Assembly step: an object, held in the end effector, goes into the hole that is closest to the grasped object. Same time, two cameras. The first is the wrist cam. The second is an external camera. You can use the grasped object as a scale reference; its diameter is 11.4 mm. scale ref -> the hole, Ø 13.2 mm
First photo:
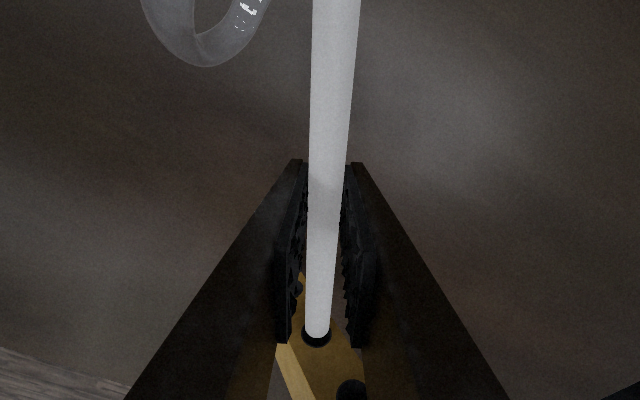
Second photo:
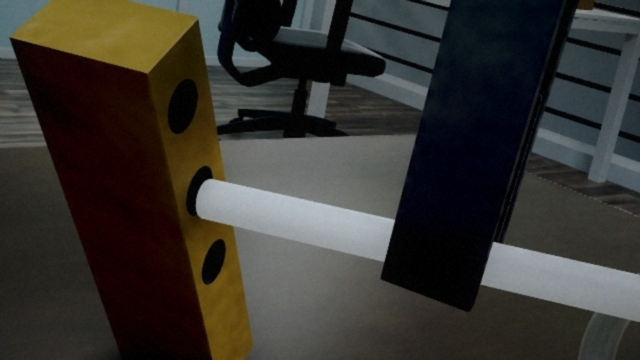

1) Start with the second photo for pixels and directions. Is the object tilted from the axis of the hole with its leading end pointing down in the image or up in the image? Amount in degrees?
down, 3.6 degrees
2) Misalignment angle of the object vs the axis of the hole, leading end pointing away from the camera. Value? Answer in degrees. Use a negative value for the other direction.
+1.2
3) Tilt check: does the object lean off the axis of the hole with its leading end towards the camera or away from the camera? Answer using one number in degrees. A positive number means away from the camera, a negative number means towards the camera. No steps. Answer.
+1.2
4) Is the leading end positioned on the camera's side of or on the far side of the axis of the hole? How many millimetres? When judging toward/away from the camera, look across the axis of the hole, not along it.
far side, 0.4 mm
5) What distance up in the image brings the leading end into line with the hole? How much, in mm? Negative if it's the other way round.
+1.6
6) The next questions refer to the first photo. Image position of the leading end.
[316, 327]
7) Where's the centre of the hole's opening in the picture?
[316, 333]
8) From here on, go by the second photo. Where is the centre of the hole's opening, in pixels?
[199, 190]
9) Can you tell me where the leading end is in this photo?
[204, 198]
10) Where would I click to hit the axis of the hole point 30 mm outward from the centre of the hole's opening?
[296, 220]
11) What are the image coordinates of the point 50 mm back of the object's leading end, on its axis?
[372, 236]
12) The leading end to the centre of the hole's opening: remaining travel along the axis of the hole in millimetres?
1.9 mm
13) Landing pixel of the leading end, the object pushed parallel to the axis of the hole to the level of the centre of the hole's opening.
[198, 196]
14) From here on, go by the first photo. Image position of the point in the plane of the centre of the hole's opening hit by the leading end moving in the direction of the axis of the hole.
[316, 329]
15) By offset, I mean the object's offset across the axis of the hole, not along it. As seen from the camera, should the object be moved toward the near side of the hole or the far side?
near
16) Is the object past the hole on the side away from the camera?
Yes
